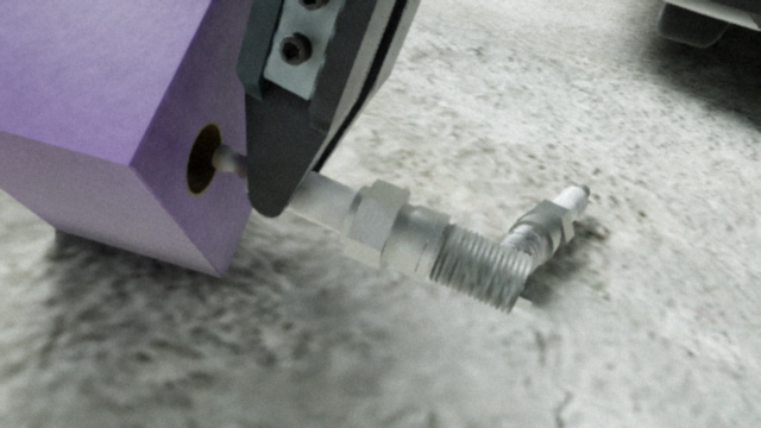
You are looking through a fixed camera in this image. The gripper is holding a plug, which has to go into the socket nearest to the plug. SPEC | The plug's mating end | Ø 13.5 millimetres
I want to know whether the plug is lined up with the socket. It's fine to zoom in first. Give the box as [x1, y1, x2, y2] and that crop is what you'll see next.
[90, 40, 390, 340]
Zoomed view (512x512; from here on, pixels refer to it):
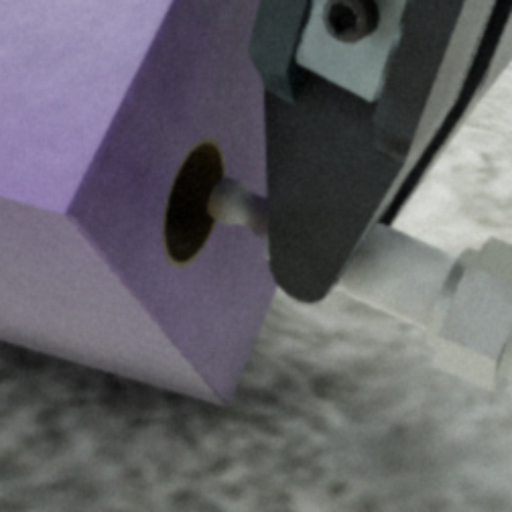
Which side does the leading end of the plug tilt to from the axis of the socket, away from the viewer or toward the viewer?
away
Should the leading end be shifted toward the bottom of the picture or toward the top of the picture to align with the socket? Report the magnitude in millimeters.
1.6 mm down
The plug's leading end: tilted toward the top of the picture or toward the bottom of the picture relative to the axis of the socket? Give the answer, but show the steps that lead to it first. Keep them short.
Leading end at (219, 196)
30 mm back along its center line: (421, 283)
If it were straight, that would be at (432, 255)
The difference has a component of 30.6 px toward the bottom of the picture
At about 7.68 px/mm, that's 30.6 / 7.68 = 4.0 mm
Its back end leans asin(4.0 / 30) = 8° that way, so its leading end points toward the top of the picture
Answer: up
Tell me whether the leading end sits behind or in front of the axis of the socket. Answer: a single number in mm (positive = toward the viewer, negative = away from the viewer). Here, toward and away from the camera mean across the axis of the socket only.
-3.7
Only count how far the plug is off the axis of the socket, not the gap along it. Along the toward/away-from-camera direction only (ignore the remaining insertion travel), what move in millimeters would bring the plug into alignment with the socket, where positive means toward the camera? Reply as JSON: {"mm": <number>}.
{"mm": 3.7}
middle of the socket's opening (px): (195, 203)
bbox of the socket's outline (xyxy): [165, 142, 222, 262]
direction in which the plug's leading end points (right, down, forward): [-0.91, -0.39, 0.14]
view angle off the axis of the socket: 67 degrees
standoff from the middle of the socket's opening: 1.4 mm
